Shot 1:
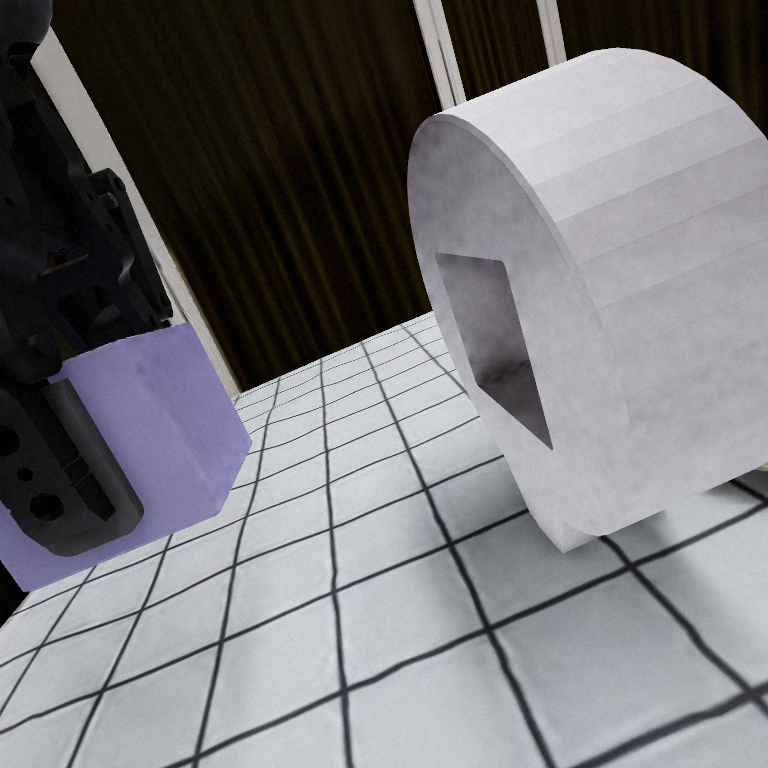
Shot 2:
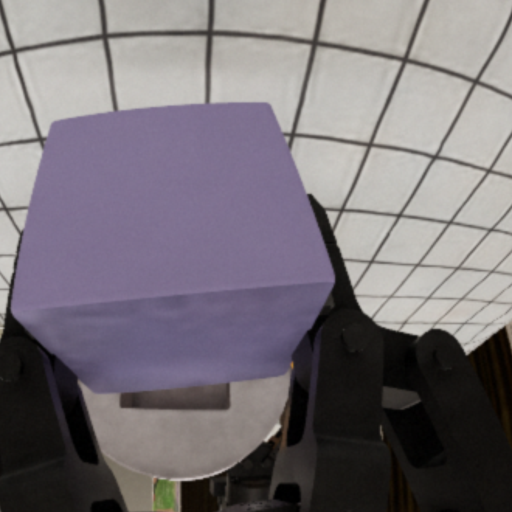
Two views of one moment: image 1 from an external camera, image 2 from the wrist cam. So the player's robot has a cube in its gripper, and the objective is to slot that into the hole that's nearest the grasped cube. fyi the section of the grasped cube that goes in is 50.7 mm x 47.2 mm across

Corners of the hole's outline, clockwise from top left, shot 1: (433, 251), (504, 261), (554, 452), (476, 384)
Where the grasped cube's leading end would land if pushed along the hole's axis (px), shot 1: (463, 293)
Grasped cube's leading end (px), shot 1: (204, 403)
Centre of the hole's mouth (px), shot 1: (486, 339)
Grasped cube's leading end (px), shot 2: (181, 308)
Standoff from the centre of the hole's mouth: 81.3 mm
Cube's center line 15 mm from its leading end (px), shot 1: (155, 423)
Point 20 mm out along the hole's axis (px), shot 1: (422, 366)
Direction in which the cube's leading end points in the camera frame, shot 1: [0.92, -0.39, 0.03]
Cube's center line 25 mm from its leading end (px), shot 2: (176, 256)

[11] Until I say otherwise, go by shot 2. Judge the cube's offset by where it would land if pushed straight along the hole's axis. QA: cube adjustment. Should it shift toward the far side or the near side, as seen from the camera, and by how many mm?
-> Far side, 14.2 mm

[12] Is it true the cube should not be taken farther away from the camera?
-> No

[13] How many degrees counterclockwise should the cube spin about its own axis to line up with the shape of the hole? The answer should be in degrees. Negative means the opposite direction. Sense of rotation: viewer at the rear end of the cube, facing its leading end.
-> -7

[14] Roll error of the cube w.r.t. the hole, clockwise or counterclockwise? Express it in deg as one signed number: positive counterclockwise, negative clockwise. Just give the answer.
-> 7
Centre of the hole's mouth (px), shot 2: (175, 360)

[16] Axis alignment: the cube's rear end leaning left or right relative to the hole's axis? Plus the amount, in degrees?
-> 0°
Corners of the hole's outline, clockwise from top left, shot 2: (127, 314), (228, 315), (230, 410), (119, 407)
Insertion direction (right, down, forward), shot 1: [0.92, -0.39, 0.03]
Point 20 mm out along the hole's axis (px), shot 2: (172, 345)
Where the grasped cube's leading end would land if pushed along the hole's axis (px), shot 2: (191, 385)

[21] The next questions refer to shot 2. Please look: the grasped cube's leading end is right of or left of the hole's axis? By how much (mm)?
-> 5.2 mm right

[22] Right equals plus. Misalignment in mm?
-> 5.2 mm
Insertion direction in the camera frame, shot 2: [-0.03, 0.45, 0.89]
